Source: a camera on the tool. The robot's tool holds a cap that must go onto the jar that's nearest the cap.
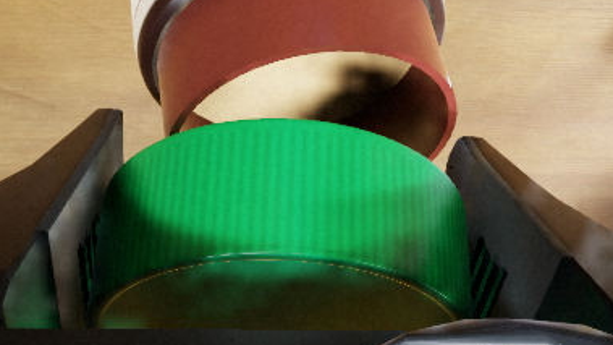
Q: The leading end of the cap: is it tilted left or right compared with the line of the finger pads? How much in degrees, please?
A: 0 deg
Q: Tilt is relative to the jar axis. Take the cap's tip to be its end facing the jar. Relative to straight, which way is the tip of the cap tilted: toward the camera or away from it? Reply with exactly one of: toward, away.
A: away
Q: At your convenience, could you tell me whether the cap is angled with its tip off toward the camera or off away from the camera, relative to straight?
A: Away
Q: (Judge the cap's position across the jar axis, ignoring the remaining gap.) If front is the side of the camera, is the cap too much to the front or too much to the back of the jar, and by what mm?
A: Too much to the front, 2 mm.
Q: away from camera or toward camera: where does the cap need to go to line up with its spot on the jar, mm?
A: away from camera, 2 mm
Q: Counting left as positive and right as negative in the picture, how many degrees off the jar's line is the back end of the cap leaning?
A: 10°
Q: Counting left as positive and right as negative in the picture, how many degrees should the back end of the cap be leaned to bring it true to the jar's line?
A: -10°
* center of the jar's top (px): (313, 143)
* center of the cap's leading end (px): (284, 227)
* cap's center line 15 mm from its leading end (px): (281, 299)
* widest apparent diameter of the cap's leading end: 362 px
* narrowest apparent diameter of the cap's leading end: 188 px
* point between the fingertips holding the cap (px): (286, 159)
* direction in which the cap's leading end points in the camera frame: [0.03, -0.84, 0.54]
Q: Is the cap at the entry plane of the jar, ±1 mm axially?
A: no
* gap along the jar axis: 19 mm
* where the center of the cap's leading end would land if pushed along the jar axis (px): (269, 146)
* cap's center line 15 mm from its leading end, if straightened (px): (296, 299)
